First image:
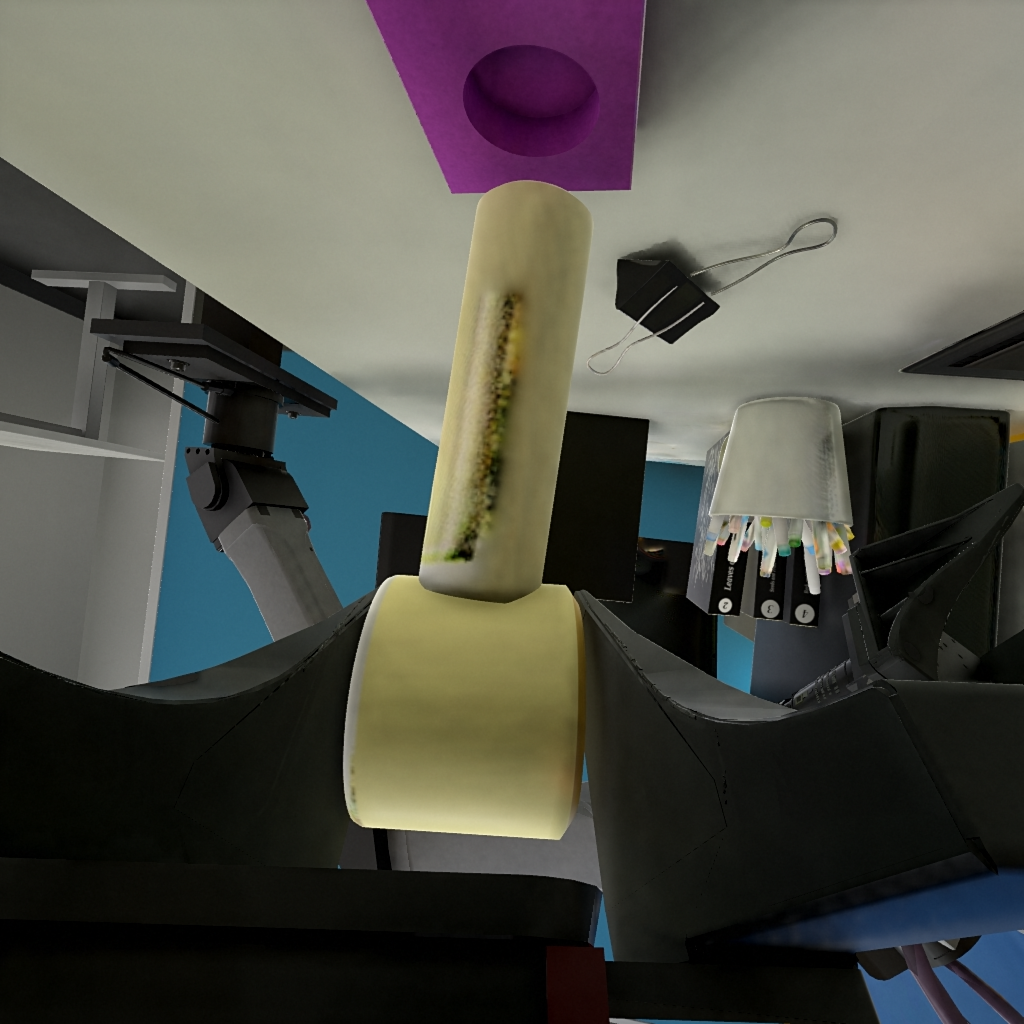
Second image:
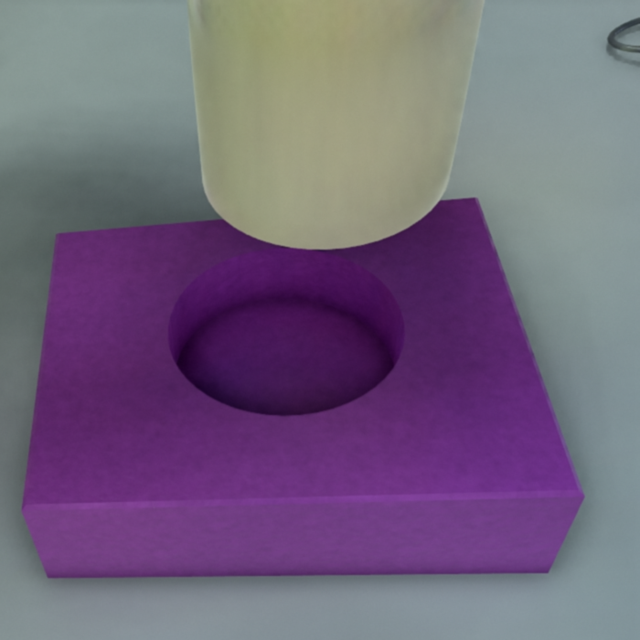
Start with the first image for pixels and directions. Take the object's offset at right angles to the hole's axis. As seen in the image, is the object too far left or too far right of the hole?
Too far right
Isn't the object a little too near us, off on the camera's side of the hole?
No
